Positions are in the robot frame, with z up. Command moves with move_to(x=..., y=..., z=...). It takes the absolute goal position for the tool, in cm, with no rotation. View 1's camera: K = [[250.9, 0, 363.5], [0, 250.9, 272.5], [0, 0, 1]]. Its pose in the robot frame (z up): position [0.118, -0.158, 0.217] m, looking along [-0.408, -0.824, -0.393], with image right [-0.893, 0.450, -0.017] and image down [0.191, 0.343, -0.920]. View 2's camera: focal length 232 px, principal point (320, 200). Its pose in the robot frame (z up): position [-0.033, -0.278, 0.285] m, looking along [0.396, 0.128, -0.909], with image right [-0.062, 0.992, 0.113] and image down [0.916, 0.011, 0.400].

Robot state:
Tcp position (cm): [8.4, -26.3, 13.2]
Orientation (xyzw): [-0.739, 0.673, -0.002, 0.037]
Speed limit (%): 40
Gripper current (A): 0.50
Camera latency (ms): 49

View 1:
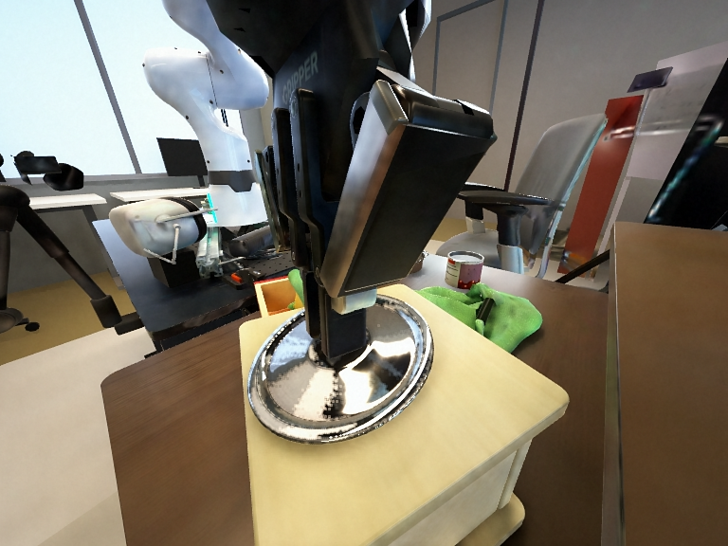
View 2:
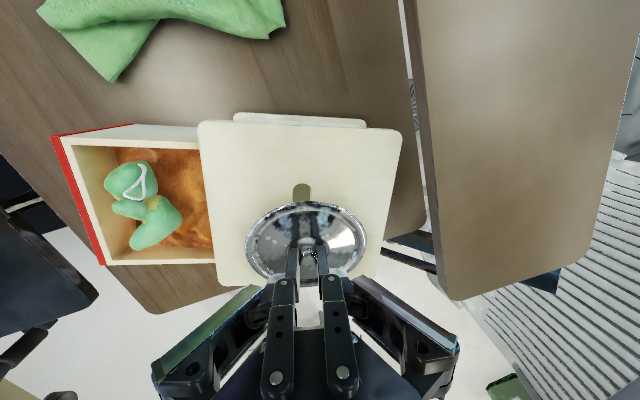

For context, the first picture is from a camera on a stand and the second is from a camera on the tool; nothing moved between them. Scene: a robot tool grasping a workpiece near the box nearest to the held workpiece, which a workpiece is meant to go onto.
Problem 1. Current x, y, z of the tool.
[8.4, -26.3, 13.2]

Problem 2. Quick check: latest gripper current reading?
0.50 A

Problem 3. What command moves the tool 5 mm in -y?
move_to(x=8.4, y=-26.8, z=13.2)
